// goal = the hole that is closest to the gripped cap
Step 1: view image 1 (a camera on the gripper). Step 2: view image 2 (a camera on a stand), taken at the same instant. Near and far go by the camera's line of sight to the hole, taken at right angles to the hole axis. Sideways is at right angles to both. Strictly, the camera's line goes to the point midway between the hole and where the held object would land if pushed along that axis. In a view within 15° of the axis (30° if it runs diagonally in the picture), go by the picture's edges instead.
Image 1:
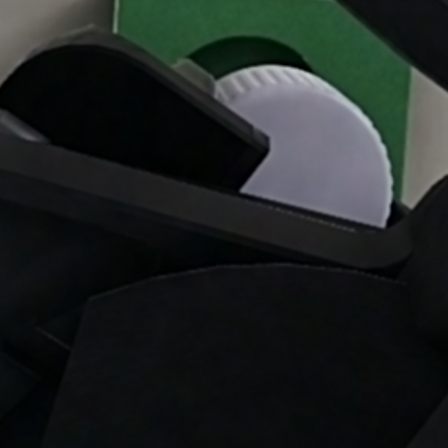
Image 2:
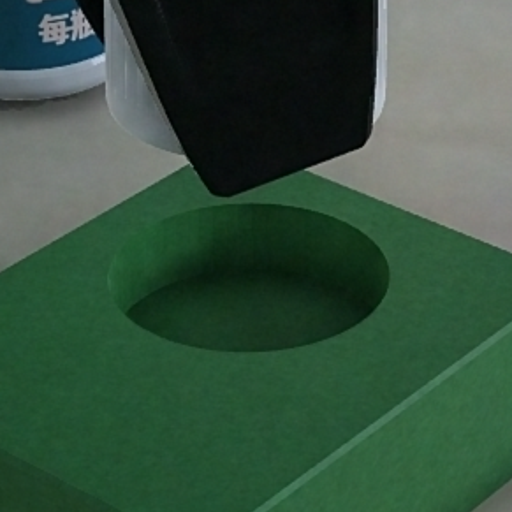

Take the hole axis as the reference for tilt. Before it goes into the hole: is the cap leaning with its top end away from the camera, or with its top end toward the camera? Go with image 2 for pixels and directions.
away

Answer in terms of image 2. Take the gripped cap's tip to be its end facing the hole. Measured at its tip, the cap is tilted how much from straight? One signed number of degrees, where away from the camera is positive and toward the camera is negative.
-2°

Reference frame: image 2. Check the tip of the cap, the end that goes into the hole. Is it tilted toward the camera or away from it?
Toward the camera
